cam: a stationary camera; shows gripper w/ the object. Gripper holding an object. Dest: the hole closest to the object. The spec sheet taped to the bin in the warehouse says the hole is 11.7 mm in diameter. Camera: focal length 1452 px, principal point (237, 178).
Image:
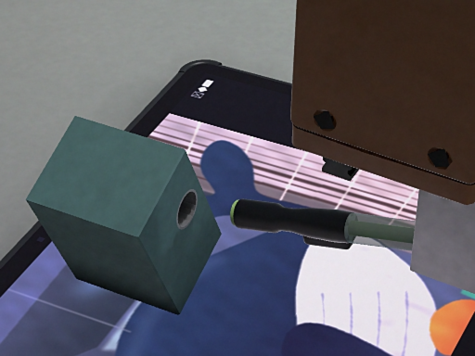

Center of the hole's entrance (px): (187, 209)
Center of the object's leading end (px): (237, 212)
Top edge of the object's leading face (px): (239, 198)
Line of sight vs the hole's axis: 66 deg
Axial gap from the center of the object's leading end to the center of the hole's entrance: 14.7 mm
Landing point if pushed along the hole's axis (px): (196, 200)
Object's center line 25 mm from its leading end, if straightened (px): (308, 235)
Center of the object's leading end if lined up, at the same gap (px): (227, 222)
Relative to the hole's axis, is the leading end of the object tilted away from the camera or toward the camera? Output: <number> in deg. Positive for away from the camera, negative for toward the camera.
9
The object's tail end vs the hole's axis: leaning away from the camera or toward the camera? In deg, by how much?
9 deg toward
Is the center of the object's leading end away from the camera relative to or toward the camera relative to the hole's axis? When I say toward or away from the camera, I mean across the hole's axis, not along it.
Away
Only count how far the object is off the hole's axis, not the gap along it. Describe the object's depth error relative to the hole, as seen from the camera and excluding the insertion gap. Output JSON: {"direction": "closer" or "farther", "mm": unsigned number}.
{"direction": "farther", "mm": 5.0}
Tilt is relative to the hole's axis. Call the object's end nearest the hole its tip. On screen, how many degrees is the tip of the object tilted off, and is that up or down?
9°, down
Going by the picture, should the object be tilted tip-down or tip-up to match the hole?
tip-up
